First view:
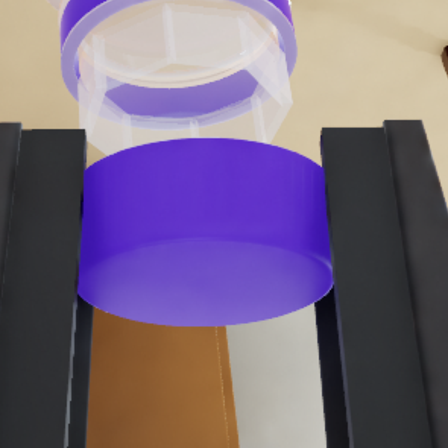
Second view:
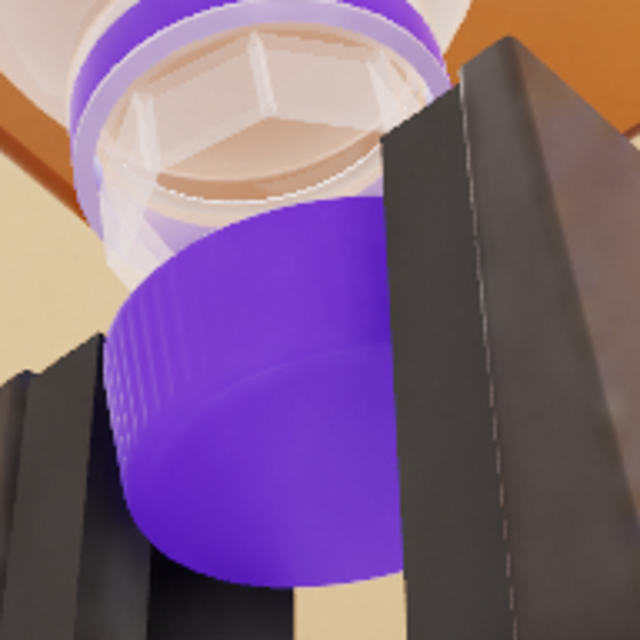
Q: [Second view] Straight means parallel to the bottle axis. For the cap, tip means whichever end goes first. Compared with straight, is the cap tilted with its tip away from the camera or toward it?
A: It's tilted with its tip toward the camera.
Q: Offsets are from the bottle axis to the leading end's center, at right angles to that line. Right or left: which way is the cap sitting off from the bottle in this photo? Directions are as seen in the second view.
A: right
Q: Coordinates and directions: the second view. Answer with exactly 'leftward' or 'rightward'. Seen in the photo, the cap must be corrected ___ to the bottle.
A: leftward
